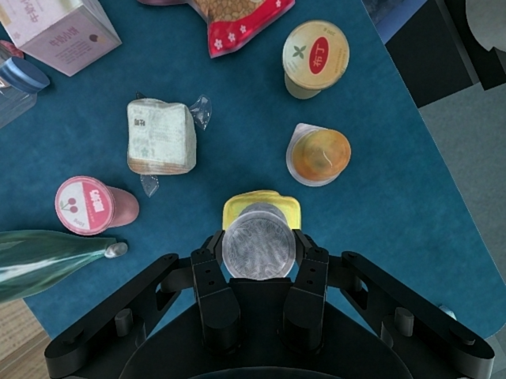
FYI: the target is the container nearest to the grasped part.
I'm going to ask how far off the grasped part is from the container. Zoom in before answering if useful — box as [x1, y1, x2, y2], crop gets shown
[180, 190, 310, 320]
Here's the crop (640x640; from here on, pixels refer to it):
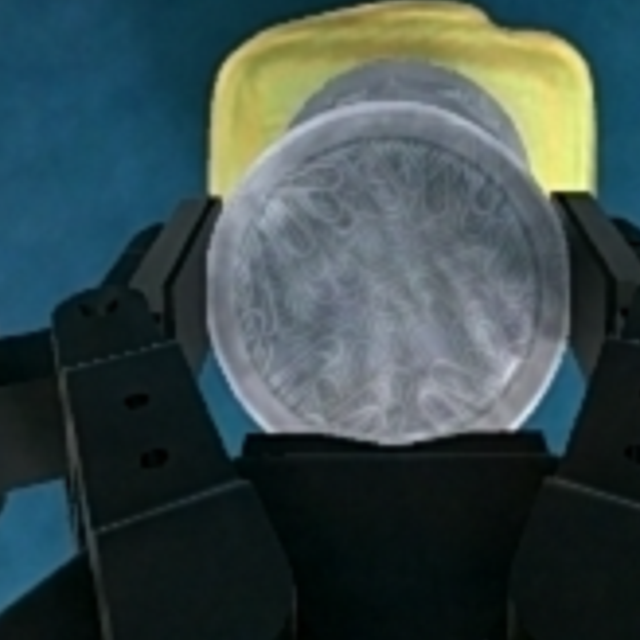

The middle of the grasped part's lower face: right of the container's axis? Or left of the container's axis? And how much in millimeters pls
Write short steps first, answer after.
Leading end at [387, 273], container at [402, 201]
Gap along the axis ≈ 39.5 mm
Pushed straight on, it lands at [385, 200]
Its miss has a component of 17.6 px left
Scale that way ≈ 4.36 px/mm
Offset = 17.6 / 4.36 = 4.0 mm
=> left, 4.0 mm

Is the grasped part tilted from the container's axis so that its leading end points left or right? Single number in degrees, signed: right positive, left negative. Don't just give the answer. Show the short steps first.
Leading end at [387, 273]
10 mm back along its center line: [387, 290]
If it were straight, that would be at [387, 299]
The difference has a component of 0.7 px right
At about 5.96 px/mm, that's 0.7 / 5.96 = 0.1 mm
Its back end leans asin(0.1 / 10) = 1° that way, so its leading end points left
=> -1

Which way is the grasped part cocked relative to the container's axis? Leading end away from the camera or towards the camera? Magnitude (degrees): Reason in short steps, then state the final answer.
If it were straight, the grasped part would be seen about 24° from end-on
It's seen about 15° from end-on
Its back end leans 24 - 15 = 9° towards the camera, so its leading end points away from the camera
=> away, 9°

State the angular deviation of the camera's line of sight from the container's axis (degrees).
19°

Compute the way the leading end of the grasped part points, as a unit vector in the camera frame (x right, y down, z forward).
[0.02, 0.07, 1.00]

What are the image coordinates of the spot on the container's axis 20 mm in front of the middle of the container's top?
[405, 234]
